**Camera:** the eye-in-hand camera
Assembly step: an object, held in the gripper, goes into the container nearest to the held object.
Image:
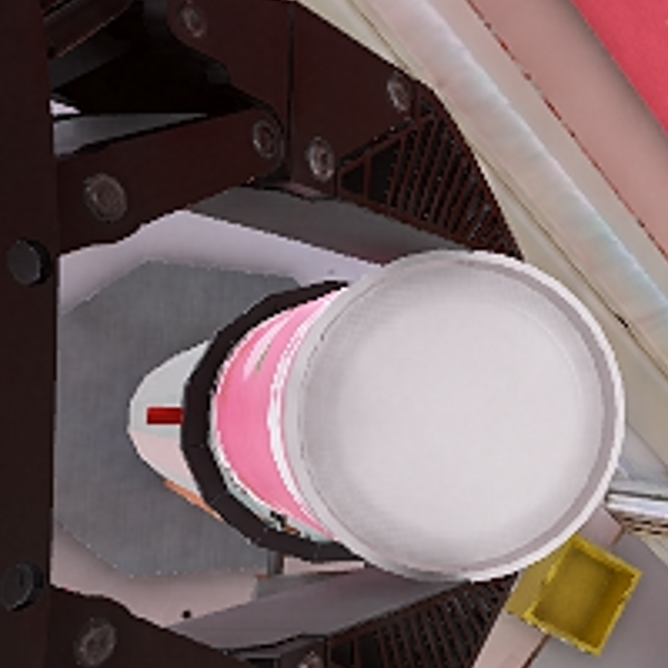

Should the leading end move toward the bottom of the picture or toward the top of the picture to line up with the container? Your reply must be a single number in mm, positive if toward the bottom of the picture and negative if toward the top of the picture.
2.6
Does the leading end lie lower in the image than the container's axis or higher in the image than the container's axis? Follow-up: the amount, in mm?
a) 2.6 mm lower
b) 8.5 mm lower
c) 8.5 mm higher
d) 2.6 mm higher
d
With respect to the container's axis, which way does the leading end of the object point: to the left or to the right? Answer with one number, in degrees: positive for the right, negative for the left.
1
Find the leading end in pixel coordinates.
(342, 412)
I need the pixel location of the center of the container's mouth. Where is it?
(352, 421)
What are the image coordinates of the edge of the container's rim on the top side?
(353, 303)
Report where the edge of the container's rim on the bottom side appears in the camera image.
(350, 541)
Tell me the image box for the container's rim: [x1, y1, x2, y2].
[212, 303, 470, 539]
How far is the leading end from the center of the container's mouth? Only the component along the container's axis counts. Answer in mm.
Hard to tell when looking along the axis: about 0 to 5 mm. A look from the side would help.
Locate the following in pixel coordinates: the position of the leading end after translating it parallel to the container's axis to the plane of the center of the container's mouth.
(341, 412)
